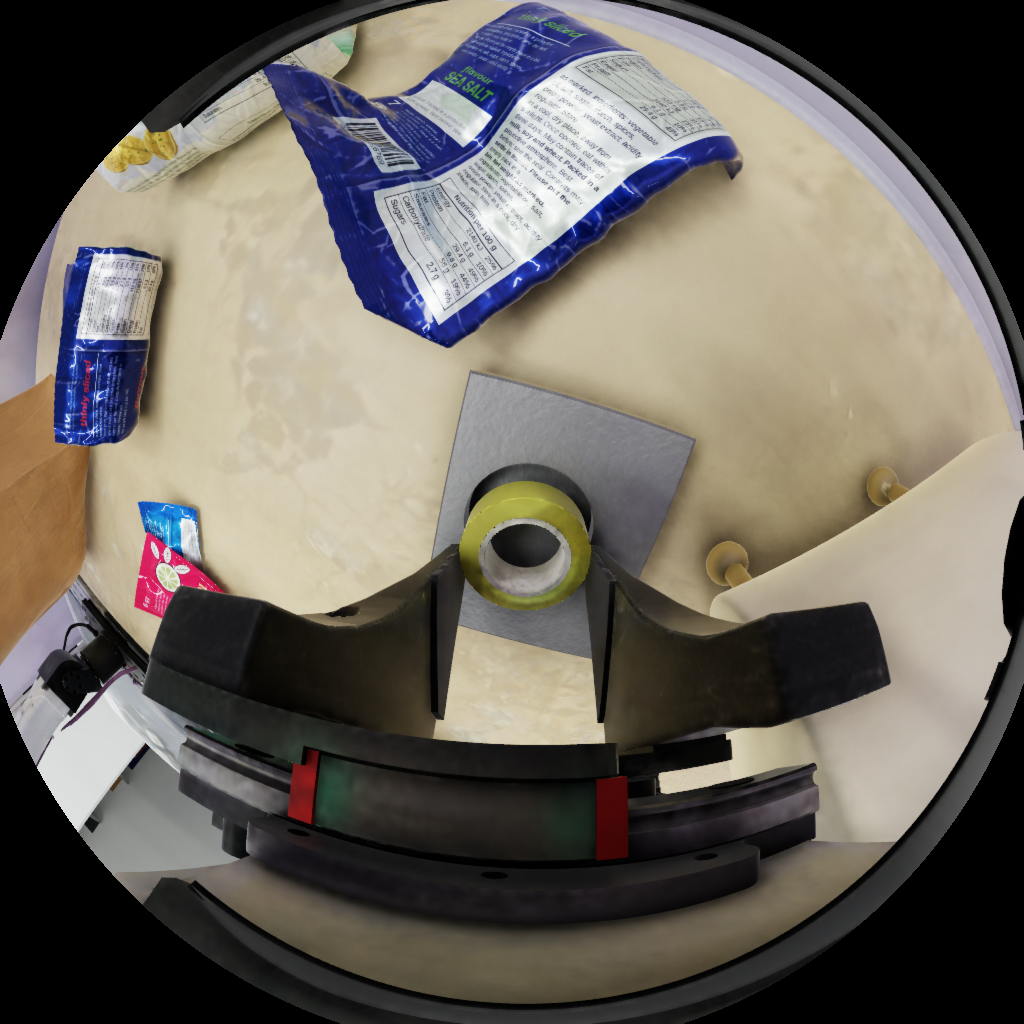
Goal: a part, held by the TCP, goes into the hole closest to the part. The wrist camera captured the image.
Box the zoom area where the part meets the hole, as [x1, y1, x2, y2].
[430, 450, 640, 660]
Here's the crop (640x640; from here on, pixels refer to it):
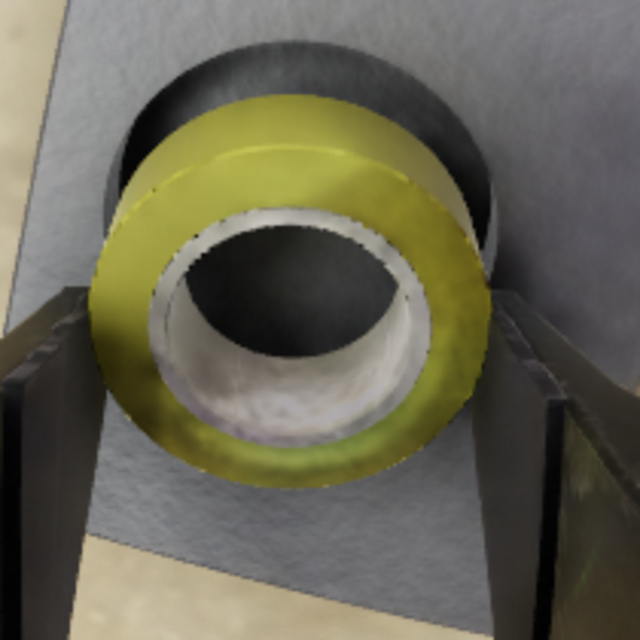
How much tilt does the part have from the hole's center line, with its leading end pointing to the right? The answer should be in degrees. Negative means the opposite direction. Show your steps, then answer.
Leading end at (292, 266)
10 mm back along its center line: (290, 305)
If it were straight, that would be at (286, 301)
The difference has a component of 5.0 px to the right
At about 8.03 px/mm, that's 5.0 / 8.03 = 0.6 mm
Its rear end leans asin(0.6 / 10) = 3° that way, so its leading end points to the left
Final answer: -3
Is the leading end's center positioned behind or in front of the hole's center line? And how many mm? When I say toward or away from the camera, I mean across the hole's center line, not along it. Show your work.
Leading end at (292, 266), hole at (298, 235)
Gap along the axis ≈ 2.7 mm
Pushed straight in, it lands at (293, 258)
Its miss has a component of 23.2 px away from the viewer
Scale that way ≈ 6.78 px/mm
Offset = 23.2 / 6.78 = 3.4 mm
Final answer: 3.4 mm behind
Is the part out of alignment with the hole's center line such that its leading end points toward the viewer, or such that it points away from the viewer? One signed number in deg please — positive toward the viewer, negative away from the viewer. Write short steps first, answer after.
If it were straight, the part would be seen about 26° from end-on
It's seen about 29° from end-on
Its rear end leans 29 - 26 = 3° away from the viewer, so its leading end points toward the viewer
Final answer: 3
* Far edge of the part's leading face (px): (265, 413)
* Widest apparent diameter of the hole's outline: 395 px
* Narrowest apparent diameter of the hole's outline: 360 px
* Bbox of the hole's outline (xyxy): [103, 40, 497, 404]
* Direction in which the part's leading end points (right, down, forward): [0.05, -0.42, 0.91]
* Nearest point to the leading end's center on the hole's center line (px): (296, 243)
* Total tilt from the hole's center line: 4°
